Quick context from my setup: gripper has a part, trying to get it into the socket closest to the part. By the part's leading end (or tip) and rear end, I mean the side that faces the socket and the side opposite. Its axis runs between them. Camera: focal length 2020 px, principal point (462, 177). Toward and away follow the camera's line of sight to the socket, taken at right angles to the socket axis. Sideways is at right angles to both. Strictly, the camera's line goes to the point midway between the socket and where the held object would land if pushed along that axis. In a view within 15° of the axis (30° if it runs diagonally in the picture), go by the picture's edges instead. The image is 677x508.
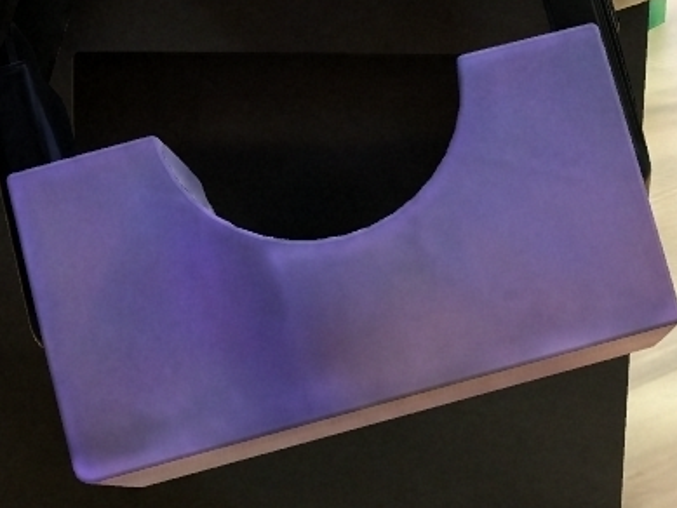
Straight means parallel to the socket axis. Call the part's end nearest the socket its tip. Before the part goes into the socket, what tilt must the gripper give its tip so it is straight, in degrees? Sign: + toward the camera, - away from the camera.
+26°
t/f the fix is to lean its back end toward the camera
false
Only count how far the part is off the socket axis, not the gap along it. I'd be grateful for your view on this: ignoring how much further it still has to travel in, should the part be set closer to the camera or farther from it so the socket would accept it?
closer
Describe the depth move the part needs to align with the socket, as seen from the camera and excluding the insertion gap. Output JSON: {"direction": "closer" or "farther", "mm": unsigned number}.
{"direction": "closer", "mm": 3.7}
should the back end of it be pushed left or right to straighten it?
right
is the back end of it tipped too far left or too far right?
left
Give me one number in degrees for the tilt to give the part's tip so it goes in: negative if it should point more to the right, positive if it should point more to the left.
+2°
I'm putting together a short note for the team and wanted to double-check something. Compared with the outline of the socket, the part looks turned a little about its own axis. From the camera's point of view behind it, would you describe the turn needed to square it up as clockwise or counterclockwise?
Clockwise
